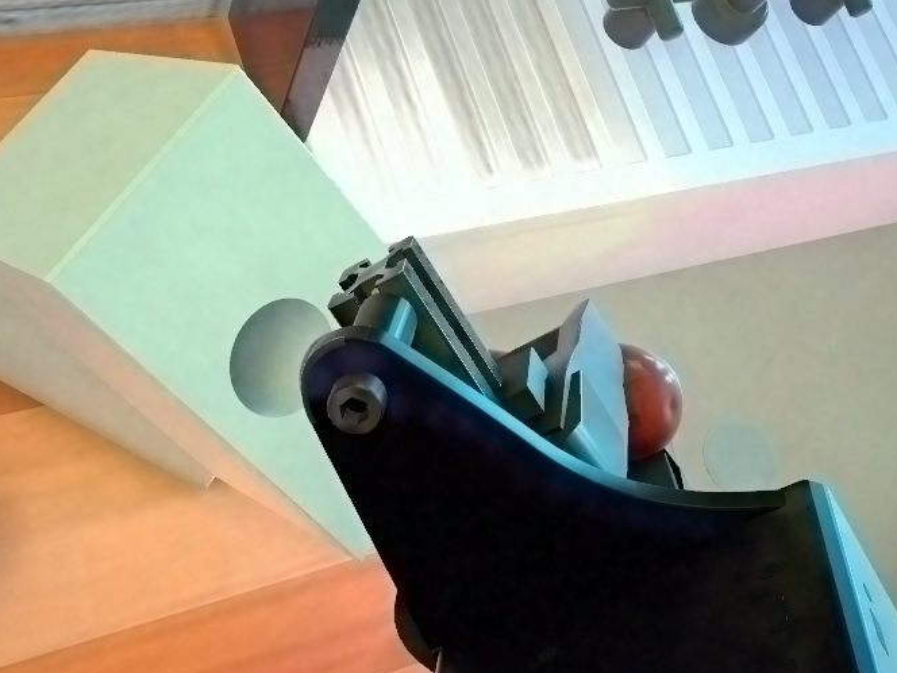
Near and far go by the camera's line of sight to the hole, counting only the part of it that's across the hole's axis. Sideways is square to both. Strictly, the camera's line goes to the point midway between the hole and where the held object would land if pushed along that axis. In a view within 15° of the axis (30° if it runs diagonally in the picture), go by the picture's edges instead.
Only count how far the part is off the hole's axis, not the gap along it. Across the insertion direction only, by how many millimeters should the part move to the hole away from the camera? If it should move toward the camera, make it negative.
-2 mm
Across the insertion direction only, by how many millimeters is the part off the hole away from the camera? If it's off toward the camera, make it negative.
+2 mm
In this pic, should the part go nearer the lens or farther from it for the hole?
Nearer
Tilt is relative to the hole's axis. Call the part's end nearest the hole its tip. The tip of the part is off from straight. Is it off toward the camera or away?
toward
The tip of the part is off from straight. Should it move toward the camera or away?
away
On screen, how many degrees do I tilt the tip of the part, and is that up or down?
12°, up
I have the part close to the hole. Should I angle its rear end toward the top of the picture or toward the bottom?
Bottom
